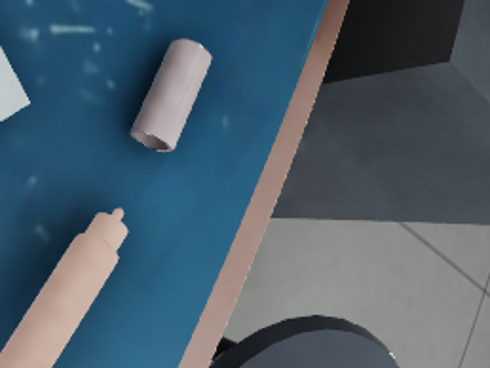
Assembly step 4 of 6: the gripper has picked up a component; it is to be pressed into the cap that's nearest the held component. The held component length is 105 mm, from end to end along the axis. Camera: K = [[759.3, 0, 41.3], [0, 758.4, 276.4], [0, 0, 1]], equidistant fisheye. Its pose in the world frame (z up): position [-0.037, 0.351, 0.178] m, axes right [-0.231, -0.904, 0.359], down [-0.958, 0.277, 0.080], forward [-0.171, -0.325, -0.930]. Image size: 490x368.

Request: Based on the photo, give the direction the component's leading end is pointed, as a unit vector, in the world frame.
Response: [0.59, -0.79, -0.16]
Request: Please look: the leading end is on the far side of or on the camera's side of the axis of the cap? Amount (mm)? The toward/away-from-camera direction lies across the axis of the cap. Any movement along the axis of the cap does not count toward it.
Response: Camera's side, 2.1 mm
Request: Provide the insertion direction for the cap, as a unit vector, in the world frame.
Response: [0.76, -0.65, 0.00]
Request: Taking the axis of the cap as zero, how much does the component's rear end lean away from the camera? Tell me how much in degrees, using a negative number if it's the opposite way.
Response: -13
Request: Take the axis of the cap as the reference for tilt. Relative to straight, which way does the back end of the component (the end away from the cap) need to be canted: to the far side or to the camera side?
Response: Far side
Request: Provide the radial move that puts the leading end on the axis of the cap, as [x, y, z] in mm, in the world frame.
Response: [-0.6, -0.7, -1.9]
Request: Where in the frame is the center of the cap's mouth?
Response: [151, 141]
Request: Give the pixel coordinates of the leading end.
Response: [121, 209]
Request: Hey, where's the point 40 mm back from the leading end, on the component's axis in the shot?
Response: [38, 341]
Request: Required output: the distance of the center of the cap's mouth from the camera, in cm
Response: 19.8 cm
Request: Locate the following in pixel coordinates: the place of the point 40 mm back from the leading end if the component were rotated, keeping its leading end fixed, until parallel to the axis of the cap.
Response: [55, 355]
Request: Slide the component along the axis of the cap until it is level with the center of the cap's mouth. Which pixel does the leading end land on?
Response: [152, 139]
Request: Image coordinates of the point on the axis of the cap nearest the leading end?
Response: [120, 210]
